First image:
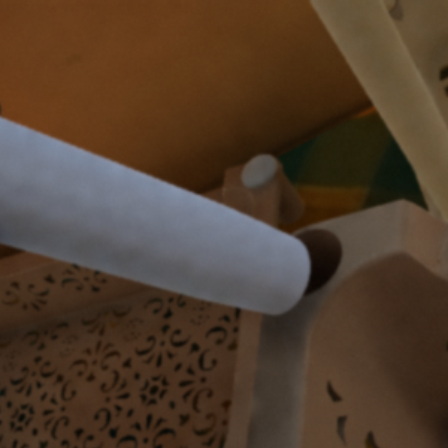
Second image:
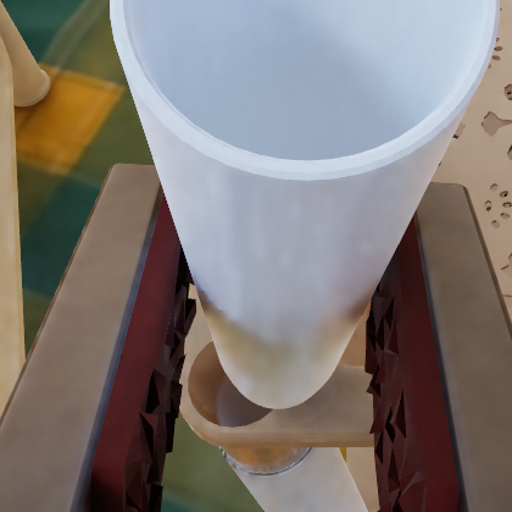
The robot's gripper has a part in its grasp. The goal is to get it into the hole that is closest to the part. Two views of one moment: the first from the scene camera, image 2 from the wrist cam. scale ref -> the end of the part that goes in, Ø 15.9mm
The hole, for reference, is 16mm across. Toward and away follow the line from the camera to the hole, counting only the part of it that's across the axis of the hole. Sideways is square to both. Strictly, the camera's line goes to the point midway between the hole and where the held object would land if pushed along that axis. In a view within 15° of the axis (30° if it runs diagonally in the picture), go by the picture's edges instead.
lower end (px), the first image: (282, 276)
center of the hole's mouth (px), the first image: (305, 262)
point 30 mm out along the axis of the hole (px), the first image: (227, 169)
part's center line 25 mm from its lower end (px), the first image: (177, 240)
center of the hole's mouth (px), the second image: (238, 377)
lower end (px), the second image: (277, 357)
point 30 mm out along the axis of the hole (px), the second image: (184, 284)
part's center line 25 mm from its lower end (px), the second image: (279, 330)
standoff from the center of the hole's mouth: 7.5 mm
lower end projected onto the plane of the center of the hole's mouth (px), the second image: (287, 378)
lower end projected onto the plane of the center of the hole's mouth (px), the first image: (301, 296)

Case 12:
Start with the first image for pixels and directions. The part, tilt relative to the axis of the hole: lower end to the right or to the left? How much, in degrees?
right, 22°

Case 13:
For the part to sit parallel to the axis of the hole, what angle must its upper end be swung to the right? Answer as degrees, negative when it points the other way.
22

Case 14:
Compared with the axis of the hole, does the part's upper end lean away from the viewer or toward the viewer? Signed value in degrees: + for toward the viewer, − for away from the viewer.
1

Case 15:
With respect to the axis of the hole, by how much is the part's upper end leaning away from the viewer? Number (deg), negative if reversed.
-1

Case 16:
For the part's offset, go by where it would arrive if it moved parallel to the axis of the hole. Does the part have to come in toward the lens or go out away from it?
out

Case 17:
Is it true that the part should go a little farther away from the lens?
Yes

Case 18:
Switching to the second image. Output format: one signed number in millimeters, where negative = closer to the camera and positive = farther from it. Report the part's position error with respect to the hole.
-4.4

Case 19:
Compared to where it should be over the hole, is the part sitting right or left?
right

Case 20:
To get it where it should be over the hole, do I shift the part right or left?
left
